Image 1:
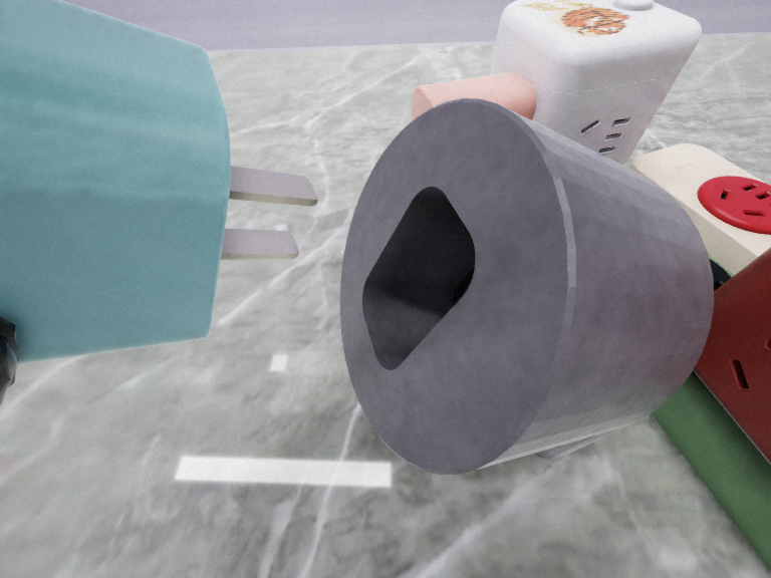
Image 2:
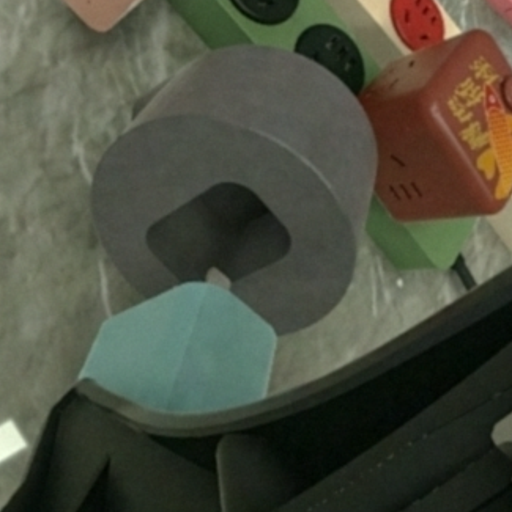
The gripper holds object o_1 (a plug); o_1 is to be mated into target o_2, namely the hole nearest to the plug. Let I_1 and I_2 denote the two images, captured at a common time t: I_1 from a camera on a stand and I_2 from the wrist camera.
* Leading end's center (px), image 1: (304, 220)
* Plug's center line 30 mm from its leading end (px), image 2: (168, 384)
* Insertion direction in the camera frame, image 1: [0.86, 0.06, 0.50]
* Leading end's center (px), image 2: (202, 282)

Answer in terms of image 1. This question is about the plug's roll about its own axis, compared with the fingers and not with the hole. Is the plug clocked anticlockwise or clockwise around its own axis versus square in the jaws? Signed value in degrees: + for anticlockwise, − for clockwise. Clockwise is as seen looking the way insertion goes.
0

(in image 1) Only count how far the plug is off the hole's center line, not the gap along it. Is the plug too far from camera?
No

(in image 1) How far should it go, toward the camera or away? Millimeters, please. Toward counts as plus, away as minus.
-5.2 mm
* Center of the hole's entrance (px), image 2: (215, 241)
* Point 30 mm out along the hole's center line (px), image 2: (177, 312)
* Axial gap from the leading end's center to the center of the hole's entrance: 27.1 mm
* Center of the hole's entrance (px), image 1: (405, 284)

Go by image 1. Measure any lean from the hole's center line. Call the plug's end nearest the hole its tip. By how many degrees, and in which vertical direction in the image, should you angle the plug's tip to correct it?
6° down

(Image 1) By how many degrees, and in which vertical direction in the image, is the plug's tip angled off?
6° up

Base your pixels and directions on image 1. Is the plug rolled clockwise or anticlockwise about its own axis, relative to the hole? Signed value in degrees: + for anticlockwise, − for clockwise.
-1
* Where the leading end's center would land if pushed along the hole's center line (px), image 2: (235, 218)
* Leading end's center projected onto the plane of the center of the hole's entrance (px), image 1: (423, 240)

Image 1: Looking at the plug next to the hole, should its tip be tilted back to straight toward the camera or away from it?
Its tip should be tilted back toward the camera.
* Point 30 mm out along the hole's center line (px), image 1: (276, 273)

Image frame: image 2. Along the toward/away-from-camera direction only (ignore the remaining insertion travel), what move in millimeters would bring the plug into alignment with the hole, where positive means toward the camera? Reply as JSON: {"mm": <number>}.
{"mm": -11.6}

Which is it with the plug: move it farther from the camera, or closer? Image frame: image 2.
Move it farther from the camera, 11.6 mm.
